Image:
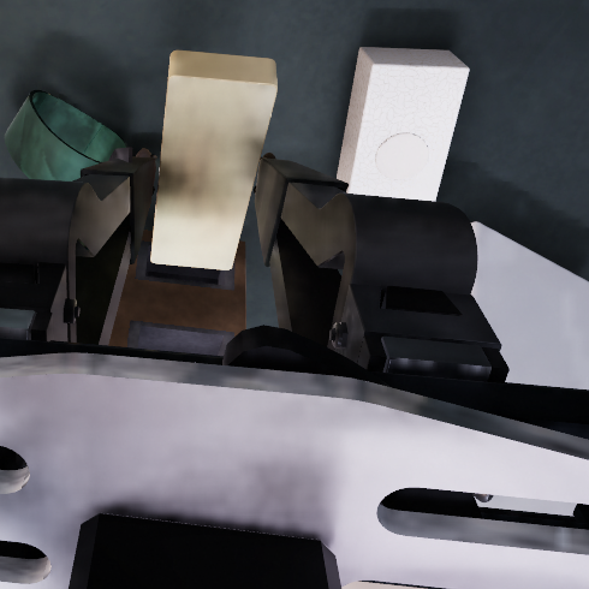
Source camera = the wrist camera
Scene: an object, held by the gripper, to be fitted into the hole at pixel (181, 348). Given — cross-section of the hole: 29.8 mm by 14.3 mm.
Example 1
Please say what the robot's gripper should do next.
Move the object 3.6 mm to the right and 12.4 mm nearer to the camera. Then push it straight in.
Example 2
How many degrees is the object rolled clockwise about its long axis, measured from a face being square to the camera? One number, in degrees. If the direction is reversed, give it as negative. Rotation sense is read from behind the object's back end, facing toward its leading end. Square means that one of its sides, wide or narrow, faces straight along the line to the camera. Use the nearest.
-6
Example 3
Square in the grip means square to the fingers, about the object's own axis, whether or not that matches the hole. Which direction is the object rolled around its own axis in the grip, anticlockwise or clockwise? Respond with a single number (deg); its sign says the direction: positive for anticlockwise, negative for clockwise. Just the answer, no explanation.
1
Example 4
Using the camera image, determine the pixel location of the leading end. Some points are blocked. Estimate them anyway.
x=191, y=254
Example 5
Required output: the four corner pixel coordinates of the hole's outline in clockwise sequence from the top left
x=140, y=325, x=224, y=335, x=223, y=373, x=136, y=363
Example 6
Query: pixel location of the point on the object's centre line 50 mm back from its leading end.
x=210, y=142
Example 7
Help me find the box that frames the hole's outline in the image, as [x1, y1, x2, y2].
[136, 325, 224, 373]
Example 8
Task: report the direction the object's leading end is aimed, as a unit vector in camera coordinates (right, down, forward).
[-0.06, 0.66, 0.75]
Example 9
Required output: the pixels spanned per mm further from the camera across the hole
2.6
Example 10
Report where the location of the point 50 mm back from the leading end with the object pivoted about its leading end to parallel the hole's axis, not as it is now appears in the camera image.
x=215, y=143
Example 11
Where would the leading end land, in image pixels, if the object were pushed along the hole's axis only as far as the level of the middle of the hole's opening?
x=178, y=315
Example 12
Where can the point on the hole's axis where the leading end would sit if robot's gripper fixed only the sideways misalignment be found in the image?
x=195, y=289
